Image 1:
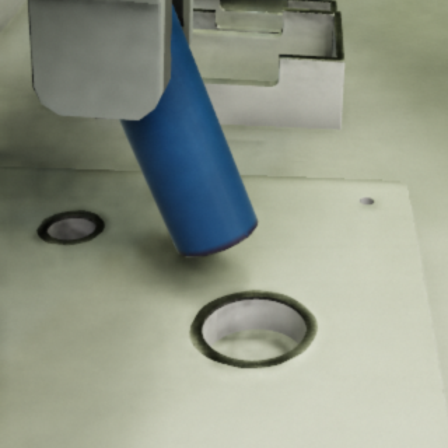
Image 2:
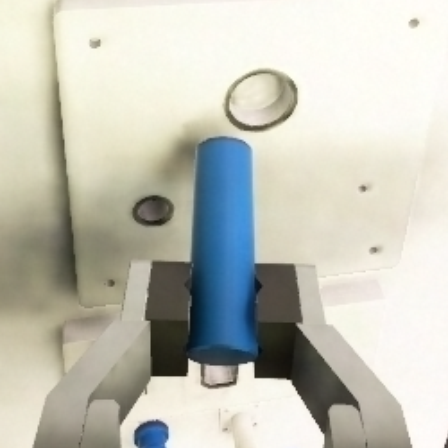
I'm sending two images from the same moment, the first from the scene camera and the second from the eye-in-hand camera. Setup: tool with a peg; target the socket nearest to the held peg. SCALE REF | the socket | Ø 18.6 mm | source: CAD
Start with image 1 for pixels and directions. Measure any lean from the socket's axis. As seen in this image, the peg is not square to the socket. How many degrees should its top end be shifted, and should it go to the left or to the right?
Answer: 19.6 degrees, to the right
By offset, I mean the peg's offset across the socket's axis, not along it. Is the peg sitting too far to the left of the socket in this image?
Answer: Yes
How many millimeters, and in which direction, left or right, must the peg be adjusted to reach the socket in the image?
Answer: 6.2 mm, right
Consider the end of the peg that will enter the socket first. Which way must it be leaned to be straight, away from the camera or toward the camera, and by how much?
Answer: Away from the camera, 11.4°
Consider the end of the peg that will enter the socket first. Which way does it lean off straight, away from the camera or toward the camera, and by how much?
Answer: Toward the camera, 11.4°
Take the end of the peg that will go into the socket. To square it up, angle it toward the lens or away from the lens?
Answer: Away from the lens
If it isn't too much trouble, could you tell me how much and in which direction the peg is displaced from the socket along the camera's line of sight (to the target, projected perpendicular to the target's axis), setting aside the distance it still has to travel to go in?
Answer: 13.1 mm away from the camera
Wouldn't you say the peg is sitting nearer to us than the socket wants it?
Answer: No
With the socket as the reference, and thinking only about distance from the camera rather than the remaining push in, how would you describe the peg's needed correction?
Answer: Closer to the camera
